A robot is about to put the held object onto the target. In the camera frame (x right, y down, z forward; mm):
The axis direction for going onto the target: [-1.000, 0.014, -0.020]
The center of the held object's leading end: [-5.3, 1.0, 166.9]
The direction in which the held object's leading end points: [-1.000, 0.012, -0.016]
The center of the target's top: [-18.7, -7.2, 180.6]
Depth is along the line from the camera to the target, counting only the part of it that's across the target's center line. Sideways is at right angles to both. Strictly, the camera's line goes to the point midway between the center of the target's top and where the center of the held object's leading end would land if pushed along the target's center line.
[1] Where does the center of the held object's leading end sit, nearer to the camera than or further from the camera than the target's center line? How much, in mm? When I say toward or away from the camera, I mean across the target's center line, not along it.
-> nearer, 14 mm

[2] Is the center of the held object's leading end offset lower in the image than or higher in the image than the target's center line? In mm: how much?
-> lower, 8 mm

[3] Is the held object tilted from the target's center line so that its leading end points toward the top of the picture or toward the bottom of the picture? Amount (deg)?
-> 0°

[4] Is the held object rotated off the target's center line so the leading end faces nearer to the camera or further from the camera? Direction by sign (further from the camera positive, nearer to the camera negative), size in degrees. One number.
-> 0
